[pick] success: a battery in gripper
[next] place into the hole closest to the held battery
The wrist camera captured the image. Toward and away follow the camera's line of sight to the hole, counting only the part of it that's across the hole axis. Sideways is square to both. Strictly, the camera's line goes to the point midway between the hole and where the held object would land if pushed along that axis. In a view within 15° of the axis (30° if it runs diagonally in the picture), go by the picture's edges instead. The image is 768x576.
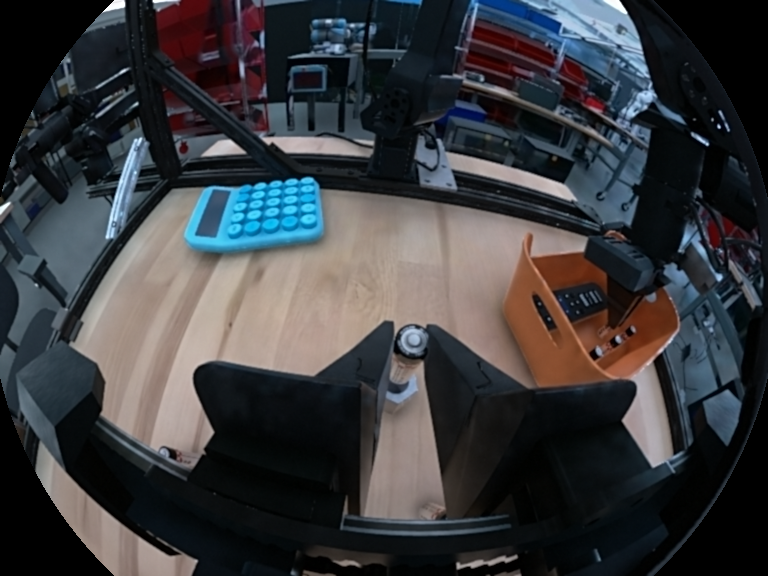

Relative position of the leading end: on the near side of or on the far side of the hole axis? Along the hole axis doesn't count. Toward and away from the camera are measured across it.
Near side
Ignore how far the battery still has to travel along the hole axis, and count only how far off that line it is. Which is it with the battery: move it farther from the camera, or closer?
Move it farther from the camera, 2.9 mm.
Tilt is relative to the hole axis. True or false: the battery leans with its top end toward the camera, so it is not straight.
True
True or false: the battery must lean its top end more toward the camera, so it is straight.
False
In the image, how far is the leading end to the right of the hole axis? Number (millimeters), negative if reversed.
-0.4
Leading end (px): (399, 371)
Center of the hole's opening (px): (395, 381)
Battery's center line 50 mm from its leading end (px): (414, 339)
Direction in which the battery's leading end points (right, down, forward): [-0.05, 0.52, 0.85]
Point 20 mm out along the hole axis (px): (401, 370)
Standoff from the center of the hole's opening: 24.8 mm
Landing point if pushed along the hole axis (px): (393, 384)
